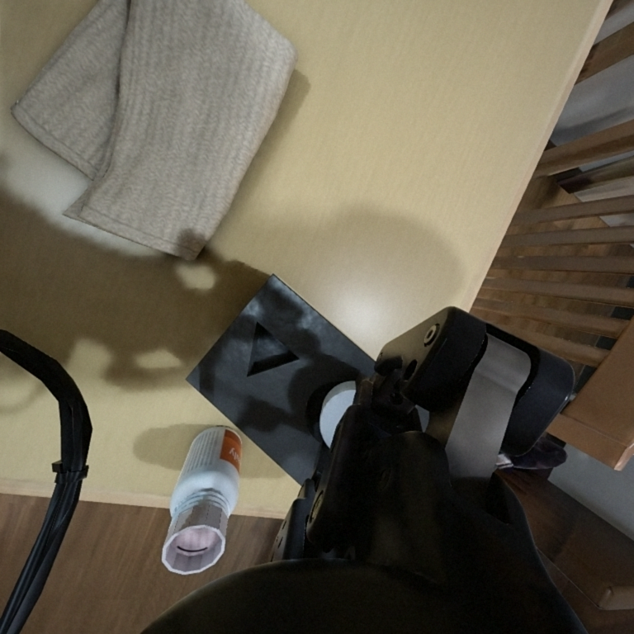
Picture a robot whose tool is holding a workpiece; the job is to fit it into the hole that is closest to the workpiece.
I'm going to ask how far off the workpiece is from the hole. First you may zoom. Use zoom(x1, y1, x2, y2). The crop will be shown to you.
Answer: zoom(270, 300, 470, 500)
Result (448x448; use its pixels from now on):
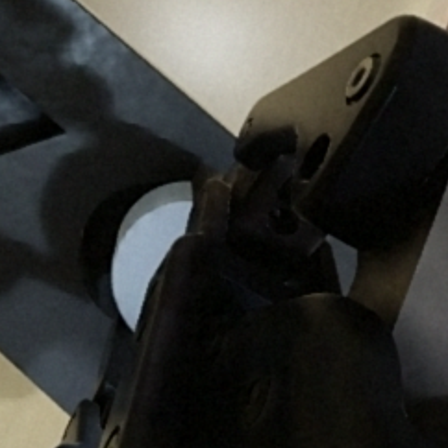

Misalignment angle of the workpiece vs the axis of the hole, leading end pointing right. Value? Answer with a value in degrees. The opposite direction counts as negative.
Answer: 2

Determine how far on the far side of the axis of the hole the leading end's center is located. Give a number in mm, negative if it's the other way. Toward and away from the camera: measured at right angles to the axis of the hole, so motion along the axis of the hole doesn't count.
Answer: -3.4
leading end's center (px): (189, 254)
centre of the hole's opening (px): (153, 258)
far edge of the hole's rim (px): (161, 334)
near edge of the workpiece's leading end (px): (182, 181)
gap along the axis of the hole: 6.7 mm
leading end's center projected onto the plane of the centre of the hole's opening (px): (188, 245)
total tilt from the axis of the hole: 2°
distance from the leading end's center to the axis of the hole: 11.6 mm
